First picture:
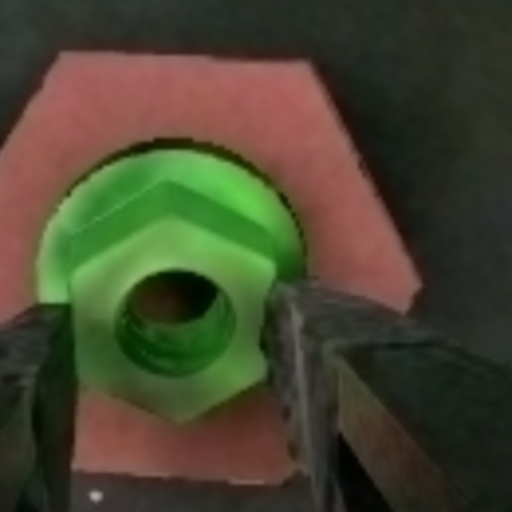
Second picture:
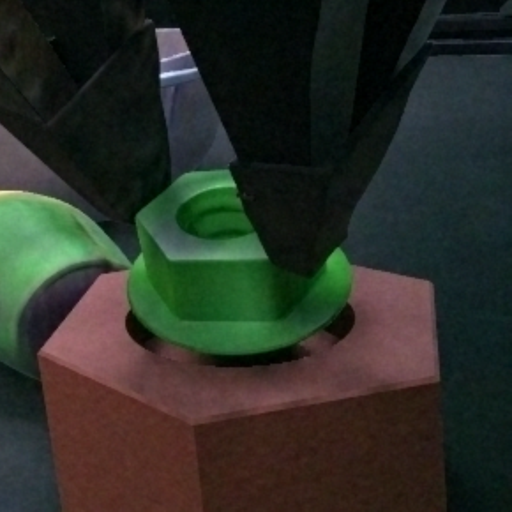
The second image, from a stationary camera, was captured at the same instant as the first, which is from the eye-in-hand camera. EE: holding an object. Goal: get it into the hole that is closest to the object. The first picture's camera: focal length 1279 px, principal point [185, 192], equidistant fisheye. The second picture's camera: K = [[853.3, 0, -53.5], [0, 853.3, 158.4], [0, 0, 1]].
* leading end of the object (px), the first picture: [171, 277]
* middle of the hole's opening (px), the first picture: [173, 272]
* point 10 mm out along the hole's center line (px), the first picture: [163, 283]
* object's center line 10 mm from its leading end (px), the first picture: [173, 311]
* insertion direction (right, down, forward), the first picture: [0.12, -0.08, 0.99]
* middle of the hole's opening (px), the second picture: [235, 315]
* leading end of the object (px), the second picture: [234, 280]
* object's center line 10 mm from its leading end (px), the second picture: [226, 229]
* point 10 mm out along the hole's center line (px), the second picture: [228, 255]
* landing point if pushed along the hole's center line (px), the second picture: [238, 315]
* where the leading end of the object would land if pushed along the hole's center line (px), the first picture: [177, 271]
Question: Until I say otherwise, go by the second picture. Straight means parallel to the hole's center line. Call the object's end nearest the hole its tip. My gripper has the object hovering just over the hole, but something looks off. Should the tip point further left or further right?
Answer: Further left.
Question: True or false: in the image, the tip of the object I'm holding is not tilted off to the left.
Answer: True
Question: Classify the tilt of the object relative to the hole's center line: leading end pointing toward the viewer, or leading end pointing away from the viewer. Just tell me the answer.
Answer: away
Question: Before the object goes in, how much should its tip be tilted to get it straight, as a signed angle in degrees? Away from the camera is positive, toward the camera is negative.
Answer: -17°
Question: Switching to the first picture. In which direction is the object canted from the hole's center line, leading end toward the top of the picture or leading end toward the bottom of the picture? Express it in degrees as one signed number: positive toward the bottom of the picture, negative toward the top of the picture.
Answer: -15
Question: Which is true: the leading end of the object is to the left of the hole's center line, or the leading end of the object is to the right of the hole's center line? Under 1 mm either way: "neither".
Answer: neither
